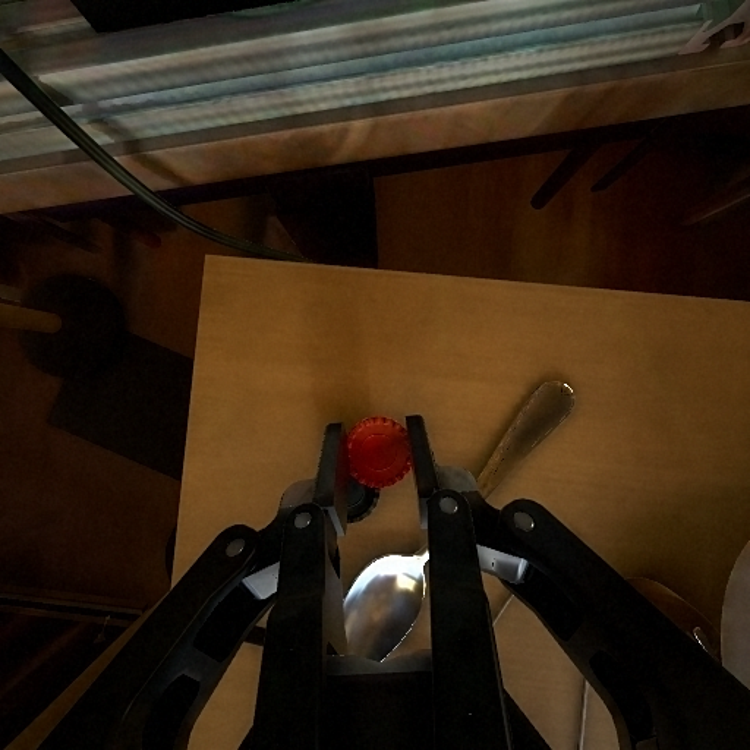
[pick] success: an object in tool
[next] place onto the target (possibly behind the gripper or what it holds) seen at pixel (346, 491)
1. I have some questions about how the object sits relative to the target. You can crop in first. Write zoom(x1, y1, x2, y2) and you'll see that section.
zoom(260, 330, 520, 590)
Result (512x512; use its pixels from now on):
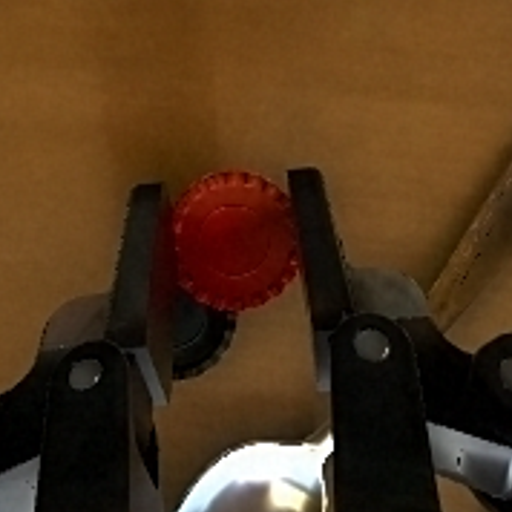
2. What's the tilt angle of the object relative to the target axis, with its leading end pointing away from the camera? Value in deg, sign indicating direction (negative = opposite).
-1
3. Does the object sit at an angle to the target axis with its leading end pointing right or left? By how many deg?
right, 1 degree
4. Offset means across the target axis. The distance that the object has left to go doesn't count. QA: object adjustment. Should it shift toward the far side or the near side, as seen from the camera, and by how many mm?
Far side, 24 mm
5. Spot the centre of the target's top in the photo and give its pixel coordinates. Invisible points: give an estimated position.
(171, 317)
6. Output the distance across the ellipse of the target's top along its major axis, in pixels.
132 px
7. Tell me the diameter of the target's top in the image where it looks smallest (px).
129 px
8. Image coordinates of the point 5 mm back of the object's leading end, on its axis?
(234, 241)
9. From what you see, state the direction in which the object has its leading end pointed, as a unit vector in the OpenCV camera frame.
[0.06, 0.00, 1.00]
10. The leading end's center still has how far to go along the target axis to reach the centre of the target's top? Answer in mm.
3 mm
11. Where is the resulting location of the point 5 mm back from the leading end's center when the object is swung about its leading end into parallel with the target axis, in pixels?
(234, 241)
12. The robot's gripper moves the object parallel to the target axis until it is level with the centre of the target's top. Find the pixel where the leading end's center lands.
(235, 232)
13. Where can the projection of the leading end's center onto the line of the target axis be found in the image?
(169, 322)
